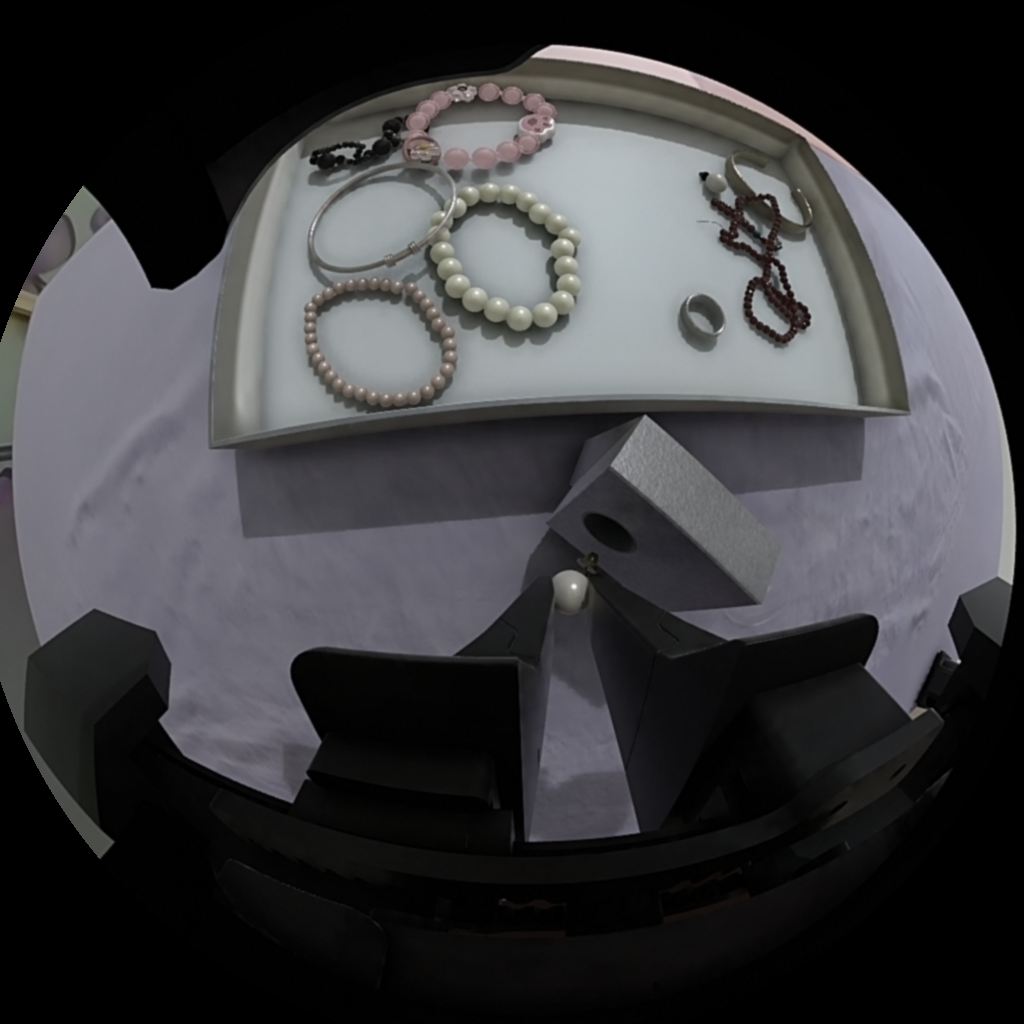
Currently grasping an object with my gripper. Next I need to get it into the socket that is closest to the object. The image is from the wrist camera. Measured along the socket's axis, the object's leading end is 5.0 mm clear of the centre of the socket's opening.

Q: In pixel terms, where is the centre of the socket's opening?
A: (608, 533)
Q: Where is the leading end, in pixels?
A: (595, 553)
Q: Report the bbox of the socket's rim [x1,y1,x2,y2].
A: [583, 513, 634, 551]
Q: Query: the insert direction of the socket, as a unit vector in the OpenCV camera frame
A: [0.59, -0.73, 0.33]
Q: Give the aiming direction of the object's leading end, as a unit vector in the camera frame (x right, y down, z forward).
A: [0.58, -0.78, 0.22]
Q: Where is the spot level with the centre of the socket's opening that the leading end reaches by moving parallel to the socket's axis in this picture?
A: (604, 540)
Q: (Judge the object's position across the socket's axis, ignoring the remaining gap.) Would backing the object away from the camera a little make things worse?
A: Yes
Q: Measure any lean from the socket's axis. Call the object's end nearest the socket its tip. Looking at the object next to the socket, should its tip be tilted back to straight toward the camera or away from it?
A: Its tip should be tilted back away from the camera.
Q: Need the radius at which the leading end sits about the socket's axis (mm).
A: 6.3 mm
